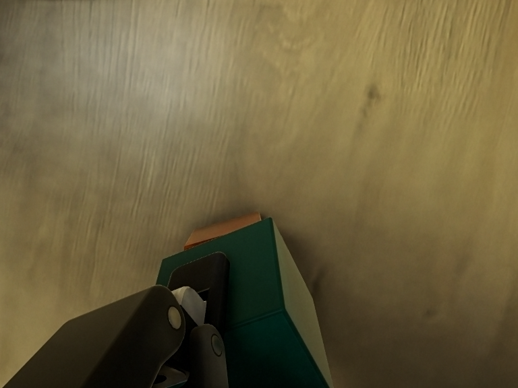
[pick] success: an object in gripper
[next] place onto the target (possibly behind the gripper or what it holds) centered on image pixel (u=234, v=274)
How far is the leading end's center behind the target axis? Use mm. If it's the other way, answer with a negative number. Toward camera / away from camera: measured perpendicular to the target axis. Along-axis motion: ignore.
-2.3

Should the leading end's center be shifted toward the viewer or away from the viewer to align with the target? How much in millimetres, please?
away, 2.3 mm

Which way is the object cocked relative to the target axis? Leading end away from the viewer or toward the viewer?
toward

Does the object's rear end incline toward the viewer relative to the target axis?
no

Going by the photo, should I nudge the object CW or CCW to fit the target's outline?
Nudge it 9.1° CW.

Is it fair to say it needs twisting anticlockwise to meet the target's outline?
No

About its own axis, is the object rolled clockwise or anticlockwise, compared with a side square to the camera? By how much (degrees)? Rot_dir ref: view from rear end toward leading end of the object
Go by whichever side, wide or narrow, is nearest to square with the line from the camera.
anticlockwise, 25.2°

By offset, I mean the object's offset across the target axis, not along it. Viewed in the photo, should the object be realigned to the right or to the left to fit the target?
Left
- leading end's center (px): (240, 279)
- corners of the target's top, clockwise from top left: (182, 246), (262, 224), (284, 300), (206, 323)
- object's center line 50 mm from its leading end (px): (240, 383)
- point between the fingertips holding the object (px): (234, 306)
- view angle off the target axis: 18.9°
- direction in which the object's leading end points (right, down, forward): [-0.04, -0.48, 0.87]
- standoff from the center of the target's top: 13.4 mm
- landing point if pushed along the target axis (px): (240, 269)
